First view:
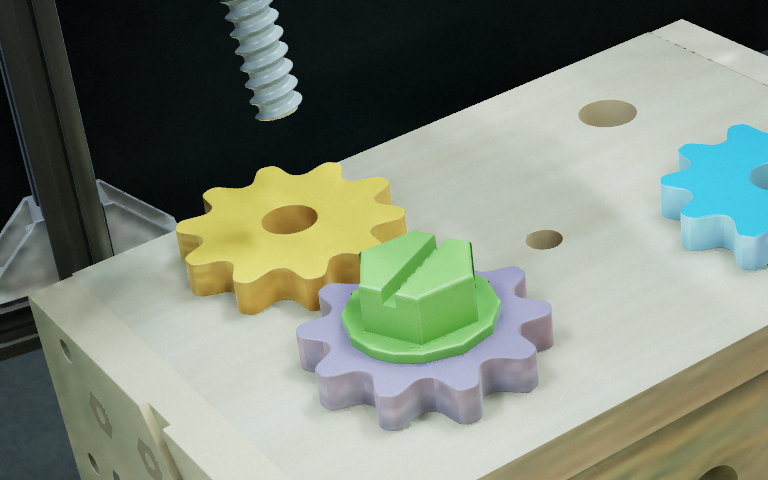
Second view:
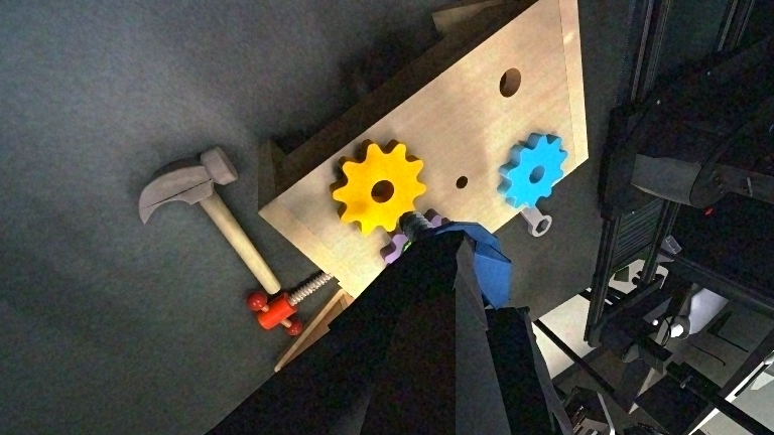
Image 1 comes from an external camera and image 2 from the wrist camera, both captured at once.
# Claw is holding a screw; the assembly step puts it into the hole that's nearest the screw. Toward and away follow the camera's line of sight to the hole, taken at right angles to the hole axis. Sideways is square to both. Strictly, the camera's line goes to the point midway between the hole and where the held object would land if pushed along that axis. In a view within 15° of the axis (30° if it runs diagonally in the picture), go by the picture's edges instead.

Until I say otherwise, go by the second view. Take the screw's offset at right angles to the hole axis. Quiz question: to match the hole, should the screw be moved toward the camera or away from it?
Toward it
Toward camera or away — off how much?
3.3 mm away from the camera.
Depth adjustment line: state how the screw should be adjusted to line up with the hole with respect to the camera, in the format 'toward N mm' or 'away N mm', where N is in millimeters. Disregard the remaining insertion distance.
toward 3.3 mm
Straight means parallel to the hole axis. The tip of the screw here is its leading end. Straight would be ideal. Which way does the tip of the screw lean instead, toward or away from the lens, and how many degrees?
Away from the lens, 12°
